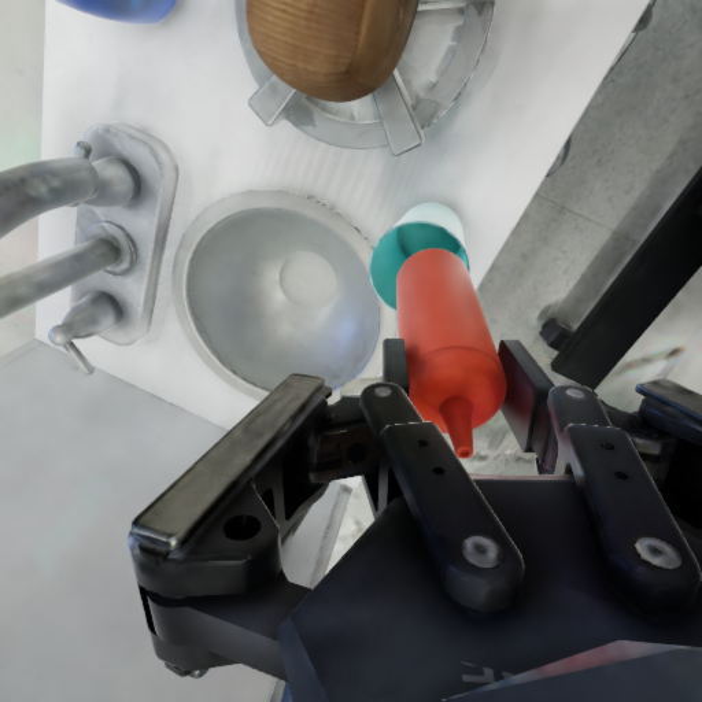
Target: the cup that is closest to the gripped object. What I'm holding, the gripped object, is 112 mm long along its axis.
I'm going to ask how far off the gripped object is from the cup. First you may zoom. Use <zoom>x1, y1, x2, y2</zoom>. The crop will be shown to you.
<zoom>260, 200, 620, 560</zoom>
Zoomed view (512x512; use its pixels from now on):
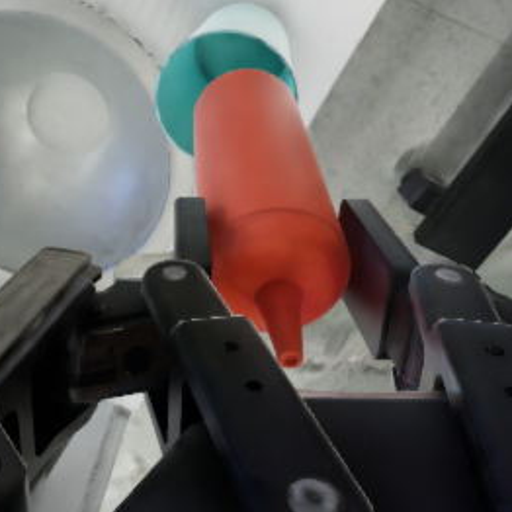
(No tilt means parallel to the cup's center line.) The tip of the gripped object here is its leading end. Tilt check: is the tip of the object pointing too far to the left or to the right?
left
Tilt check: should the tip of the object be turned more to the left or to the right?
right
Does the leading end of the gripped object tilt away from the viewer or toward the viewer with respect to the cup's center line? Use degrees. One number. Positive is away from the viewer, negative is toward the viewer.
-3
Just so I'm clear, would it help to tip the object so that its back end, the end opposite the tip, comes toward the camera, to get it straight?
Yes
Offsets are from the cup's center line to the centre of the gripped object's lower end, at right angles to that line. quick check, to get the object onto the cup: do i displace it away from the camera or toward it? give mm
toward the camera, 1.1 mm
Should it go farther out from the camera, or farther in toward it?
Farther in toward the camera, 1.1 mm.
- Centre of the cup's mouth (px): [224, 101]
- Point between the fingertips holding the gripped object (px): [266, 232]
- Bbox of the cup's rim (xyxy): [156, 32, 294, 164]
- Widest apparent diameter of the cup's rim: 138 px
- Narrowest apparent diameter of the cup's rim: 131 px
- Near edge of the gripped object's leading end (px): [259, 68]
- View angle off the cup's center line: 20°
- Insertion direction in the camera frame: [0.23, -0.47, 0.85]
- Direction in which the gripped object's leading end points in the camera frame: [0.06, -0.55, 0.83]
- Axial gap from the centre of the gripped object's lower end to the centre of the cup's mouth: 5.1 mm
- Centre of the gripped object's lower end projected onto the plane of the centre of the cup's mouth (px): [245, 110]
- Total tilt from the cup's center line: 11°
